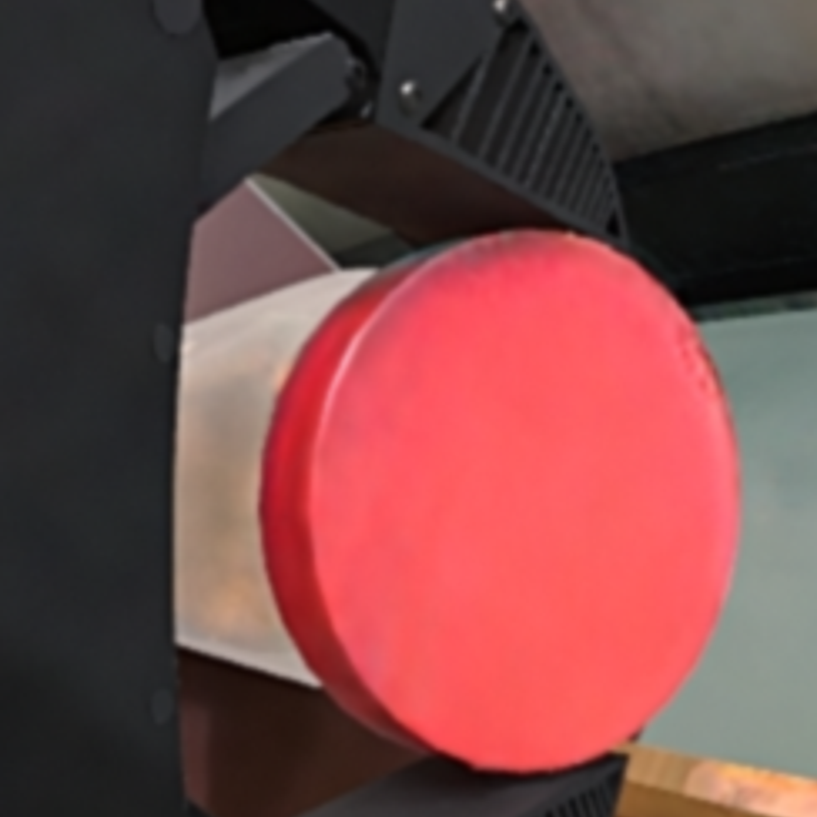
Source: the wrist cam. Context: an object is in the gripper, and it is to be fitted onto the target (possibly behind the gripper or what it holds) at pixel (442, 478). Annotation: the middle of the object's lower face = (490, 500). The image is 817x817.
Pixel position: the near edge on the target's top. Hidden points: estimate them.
(254, 480)
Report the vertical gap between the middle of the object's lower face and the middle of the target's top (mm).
20.3 mm
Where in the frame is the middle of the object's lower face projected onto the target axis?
(512, 477)
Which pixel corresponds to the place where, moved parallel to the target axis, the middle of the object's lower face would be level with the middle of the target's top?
(420, 500)
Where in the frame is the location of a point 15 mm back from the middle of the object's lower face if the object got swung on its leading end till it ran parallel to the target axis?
(550, 500)
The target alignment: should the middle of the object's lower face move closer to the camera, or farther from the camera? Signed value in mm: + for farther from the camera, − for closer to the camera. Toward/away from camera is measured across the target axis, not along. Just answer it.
+3.9
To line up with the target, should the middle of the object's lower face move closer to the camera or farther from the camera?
farther
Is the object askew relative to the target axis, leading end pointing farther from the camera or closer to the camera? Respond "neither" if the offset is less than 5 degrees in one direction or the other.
neither
